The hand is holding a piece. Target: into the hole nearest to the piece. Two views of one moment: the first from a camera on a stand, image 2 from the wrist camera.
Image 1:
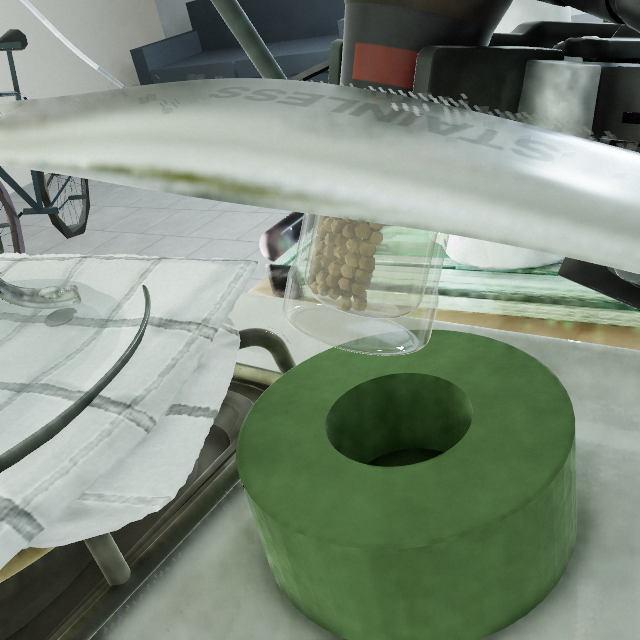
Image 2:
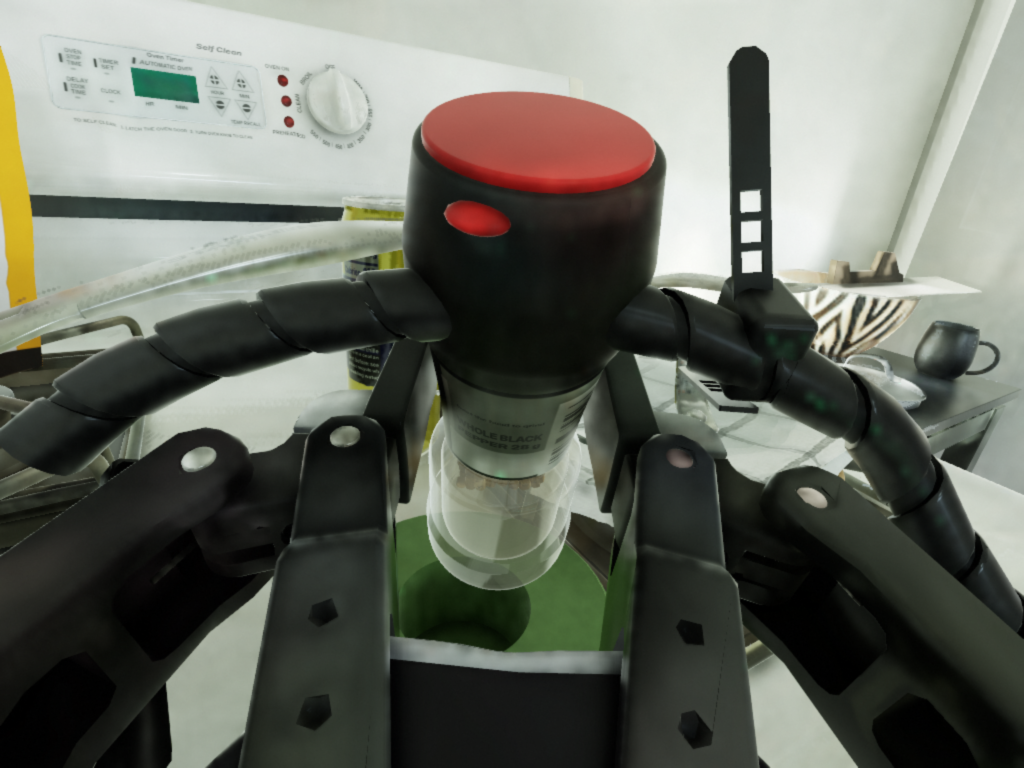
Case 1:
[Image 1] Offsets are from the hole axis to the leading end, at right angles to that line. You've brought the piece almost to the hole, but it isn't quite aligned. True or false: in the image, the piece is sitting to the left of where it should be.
True
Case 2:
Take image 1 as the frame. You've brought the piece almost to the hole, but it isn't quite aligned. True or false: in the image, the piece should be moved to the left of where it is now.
False
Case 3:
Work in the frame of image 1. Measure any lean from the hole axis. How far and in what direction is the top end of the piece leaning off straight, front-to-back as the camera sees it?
11° away from the camera
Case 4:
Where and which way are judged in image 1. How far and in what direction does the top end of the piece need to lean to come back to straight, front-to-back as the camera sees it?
11° toward the camera
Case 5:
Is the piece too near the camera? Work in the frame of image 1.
No
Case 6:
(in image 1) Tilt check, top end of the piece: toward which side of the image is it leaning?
Right
